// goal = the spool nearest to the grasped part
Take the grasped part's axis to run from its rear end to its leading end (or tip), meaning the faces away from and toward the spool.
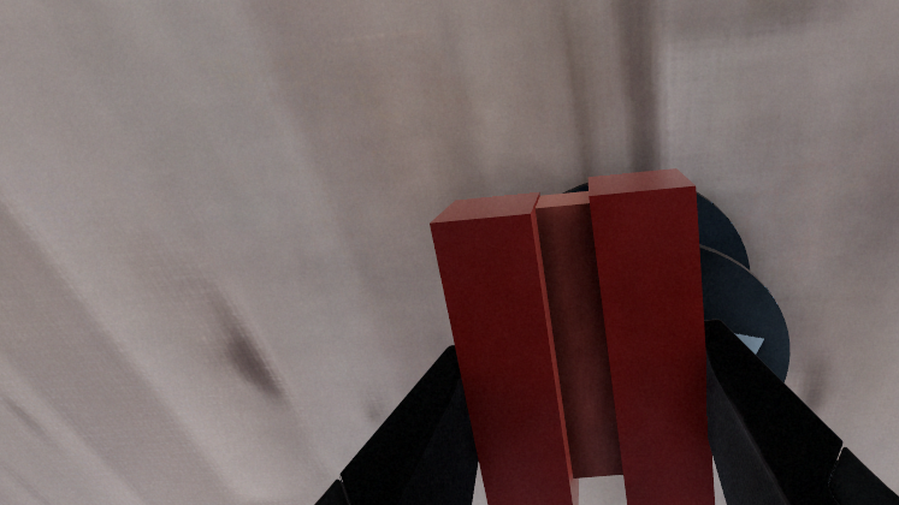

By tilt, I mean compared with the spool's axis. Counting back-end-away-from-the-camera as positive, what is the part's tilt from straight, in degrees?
-11 degrees
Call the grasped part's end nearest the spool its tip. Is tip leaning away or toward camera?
away
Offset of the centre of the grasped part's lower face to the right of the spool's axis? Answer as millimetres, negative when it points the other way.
-11.4
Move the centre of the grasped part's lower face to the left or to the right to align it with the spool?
right
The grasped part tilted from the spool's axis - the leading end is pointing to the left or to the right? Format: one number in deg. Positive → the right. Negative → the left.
0
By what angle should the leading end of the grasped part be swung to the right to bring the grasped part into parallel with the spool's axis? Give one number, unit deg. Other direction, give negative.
0
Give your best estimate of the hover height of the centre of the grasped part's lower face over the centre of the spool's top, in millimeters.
10.0 mm
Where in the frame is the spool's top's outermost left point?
[485, 388]
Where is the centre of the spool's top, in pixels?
[634, 377]
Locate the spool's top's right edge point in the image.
[790, 367]
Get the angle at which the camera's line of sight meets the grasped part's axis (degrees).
26 degrees
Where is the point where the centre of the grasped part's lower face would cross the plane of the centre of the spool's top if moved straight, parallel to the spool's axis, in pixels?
[579, 322]
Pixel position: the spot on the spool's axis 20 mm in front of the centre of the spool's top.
[642, 441]
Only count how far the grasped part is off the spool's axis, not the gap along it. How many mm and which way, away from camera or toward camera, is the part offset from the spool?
17.1 mm toward the camera.
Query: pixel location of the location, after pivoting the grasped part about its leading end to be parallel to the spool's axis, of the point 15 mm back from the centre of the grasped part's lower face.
[580, 400]
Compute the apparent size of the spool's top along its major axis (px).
309 px
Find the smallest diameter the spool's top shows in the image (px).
232 px
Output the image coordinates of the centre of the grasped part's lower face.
[580, 349]
